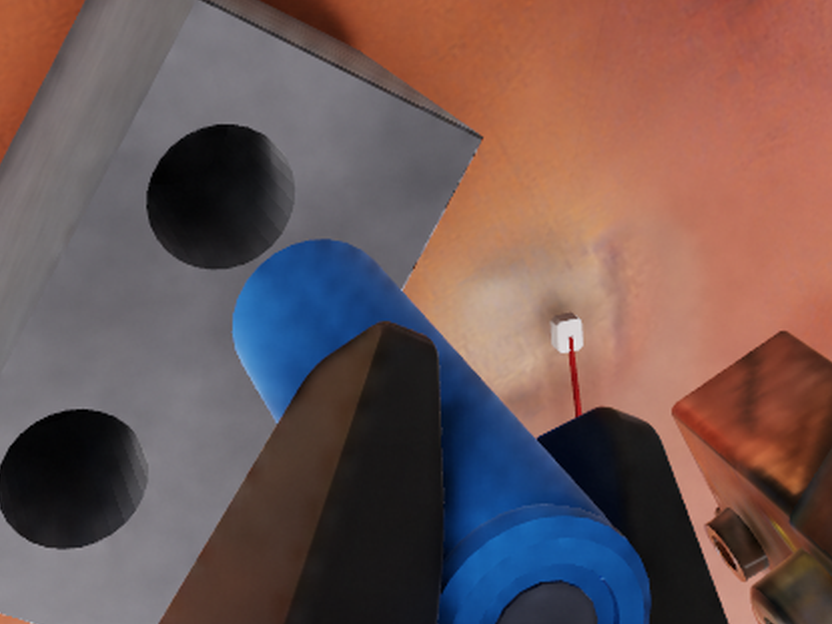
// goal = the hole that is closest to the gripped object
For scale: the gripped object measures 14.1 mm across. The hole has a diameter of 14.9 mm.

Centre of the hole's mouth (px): [221, 197]
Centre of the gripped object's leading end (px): [311, 314]
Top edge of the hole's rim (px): [219, 124]
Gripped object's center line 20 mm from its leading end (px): [384, 414]
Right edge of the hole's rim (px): [295, 190]
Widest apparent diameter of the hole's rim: 153 px
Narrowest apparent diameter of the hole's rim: 140 px
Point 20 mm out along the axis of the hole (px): [271, 263]
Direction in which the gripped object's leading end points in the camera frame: [-0.33, -0.23, 0.92]

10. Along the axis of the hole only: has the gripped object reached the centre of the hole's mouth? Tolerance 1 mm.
No
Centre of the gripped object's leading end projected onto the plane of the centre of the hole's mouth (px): [240, 222]

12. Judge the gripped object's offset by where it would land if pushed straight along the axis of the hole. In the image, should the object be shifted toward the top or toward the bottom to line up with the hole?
Toward the top

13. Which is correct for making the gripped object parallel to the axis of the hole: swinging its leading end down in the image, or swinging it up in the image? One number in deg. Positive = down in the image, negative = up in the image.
+1
